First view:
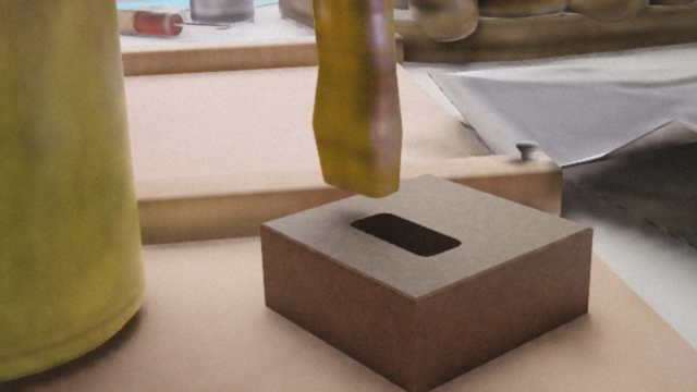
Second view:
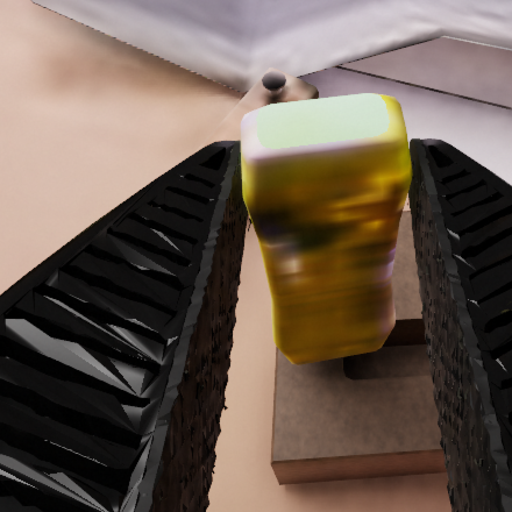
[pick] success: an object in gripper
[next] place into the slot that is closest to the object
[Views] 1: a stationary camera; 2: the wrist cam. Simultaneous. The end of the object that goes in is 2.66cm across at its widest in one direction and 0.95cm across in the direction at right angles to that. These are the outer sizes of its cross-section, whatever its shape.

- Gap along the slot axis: 7.8 mm
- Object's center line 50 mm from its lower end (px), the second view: [330, 261]
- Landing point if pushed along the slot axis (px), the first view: [361, 216]
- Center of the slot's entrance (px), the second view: [404, 347]
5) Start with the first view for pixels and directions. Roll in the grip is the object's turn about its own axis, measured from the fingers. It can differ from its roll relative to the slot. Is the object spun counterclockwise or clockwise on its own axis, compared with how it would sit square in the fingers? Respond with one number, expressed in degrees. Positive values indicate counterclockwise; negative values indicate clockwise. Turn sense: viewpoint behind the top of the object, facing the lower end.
7
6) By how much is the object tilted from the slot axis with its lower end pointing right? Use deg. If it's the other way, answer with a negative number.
3
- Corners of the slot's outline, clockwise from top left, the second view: [342, 322], [462, 316], [470, 372], [342, 380]
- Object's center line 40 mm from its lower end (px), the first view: [348, 43]
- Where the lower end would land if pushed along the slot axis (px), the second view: [335, 351]
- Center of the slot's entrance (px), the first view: [404, 233]
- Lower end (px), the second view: [335, 340]
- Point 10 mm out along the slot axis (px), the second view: [407, 332]
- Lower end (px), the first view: [360, 189]
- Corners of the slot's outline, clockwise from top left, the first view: [345, 224], [385, 211], [466, 243], [425, 258]
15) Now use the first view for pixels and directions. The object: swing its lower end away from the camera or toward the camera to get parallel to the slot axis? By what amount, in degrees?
Toward, 3°
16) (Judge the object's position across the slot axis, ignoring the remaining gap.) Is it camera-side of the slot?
No.
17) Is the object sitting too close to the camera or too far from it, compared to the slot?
Too far
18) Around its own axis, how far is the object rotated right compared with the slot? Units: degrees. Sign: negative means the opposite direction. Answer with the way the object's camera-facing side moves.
7
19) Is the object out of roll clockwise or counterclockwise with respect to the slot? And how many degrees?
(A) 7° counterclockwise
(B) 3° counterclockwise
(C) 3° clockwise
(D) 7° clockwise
A
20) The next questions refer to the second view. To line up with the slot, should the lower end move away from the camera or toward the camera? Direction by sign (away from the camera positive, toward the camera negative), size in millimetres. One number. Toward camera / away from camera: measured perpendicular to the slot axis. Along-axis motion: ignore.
1.8
